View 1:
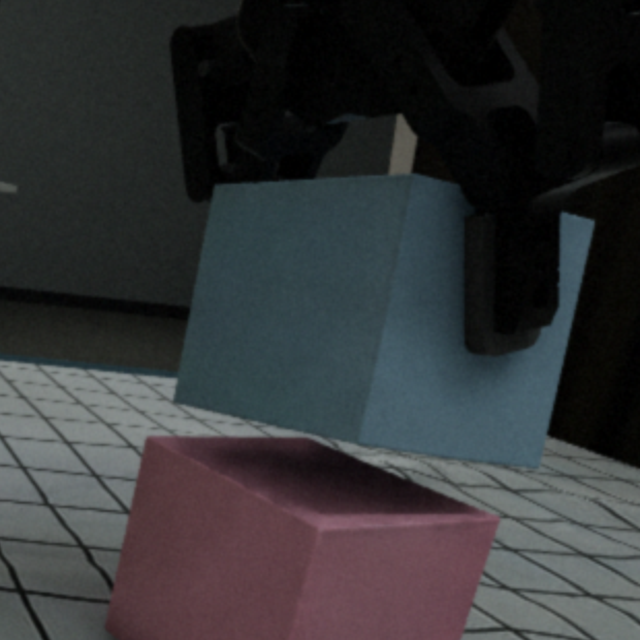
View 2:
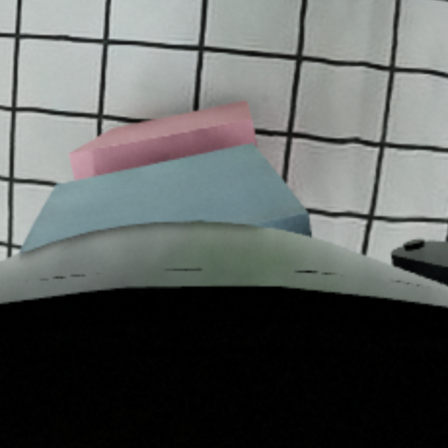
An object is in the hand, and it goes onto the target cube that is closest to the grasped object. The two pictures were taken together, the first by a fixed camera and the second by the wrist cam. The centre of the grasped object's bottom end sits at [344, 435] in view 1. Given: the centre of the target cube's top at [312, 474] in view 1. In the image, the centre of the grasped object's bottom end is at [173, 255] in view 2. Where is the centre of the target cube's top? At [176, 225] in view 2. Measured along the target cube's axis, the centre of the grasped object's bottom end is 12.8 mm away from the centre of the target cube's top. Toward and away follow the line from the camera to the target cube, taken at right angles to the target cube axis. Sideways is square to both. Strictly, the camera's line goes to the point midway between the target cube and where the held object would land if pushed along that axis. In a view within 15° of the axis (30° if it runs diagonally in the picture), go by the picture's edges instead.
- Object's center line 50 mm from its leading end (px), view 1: [377, 272]
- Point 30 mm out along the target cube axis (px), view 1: [337, 379]
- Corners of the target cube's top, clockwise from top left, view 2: [66, 153], [252, 117], [283, 292], [108, 317]
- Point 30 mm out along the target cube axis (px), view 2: [166, 253]
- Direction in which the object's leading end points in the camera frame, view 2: [-0.01, -0.18, 0.98]
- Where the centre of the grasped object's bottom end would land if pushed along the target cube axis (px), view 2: [177, 243]
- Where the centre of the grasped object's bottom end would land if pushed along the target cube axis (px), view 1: [333, 475]

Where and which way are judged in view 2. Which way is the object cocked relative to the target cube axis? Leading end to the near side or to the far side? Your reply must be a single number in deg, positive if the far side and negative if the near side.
0

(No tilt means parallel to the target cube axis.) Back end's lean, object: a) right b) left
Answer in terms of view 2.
a

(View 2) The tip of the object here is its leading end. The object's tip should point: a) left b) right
b

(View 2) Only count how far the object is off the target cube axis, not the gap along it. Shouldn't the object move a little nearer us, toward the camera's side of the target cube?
Yes

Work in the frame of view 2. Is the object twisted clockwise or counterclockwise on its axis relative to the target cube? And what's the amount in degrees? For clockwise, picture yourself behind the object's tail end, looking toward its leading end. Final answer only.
0 degrees

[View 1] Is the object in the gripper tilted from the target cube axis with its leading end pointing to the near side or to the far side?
Near side

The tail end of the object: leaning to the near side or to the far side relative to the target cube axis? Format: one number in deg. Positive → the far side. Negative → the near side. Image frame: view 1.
9
